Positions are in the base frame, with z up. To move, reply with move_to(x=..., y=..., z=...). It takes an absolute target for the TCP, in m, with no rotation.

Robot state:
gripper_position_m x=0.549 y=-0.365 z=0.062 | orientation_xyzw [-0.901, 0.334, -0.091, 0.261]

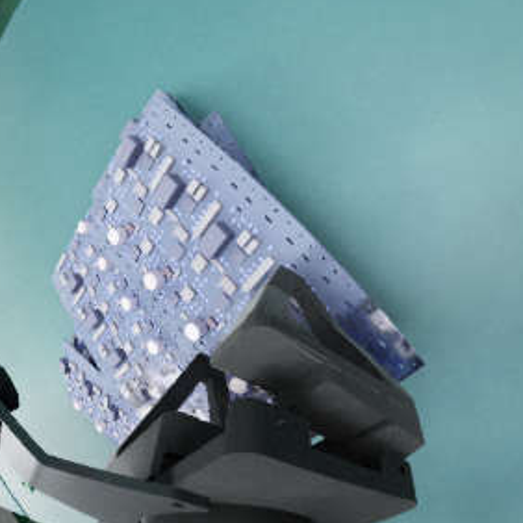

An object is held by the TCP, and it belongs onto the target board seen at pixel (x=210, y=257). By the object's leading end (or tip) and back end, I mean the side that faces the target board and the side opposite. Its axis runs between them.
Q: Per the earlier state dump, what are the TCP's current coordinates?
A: x=0.549 y=-0.365 z=0.062
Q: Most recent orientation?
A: [-0.901, 0.334, -0.091, 0.261]
